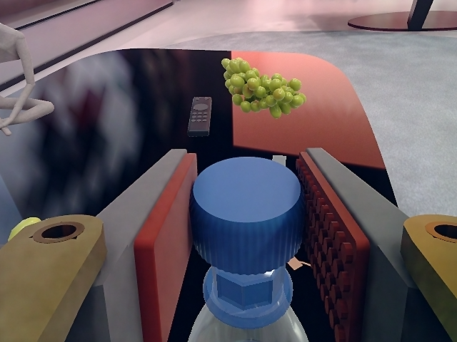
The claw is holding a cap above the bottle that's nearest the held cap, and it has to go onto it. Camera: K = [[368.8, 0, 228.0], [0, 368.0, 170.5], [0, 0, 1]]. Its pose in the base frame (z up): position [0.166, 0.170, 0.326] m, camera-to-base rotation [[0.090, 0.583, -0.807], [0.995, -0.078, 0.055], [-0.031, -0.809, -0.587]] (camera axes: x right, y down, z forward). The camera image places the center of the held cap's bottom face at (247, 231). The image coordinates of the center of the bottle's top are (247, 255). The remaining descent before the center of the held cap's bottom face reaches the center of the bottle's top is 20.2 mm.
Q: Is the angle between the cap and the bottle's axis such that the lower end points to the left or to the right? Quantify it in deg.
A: 0°
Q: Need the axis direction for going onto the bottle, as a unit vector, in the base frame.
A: [0.00, 0.00, -1.00]
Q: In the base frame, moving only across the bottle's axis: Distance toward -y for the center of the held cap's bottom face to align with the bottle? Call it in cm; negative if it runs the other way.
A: -0.14
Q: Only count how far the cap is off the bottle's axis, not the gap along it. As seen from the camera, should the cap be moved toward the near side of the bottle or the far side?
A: far
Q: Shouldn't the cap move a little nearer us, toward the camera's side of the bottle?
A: No
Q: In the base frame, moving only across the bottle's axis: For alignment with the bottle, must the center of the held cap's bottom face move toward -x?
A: yes
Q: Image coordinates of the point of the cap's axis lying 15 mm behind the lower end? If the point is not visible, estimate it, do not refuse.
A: (246, 188)
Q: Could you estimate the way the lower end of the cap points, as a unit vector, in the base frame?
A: [0.02, 0.01, -1.00]
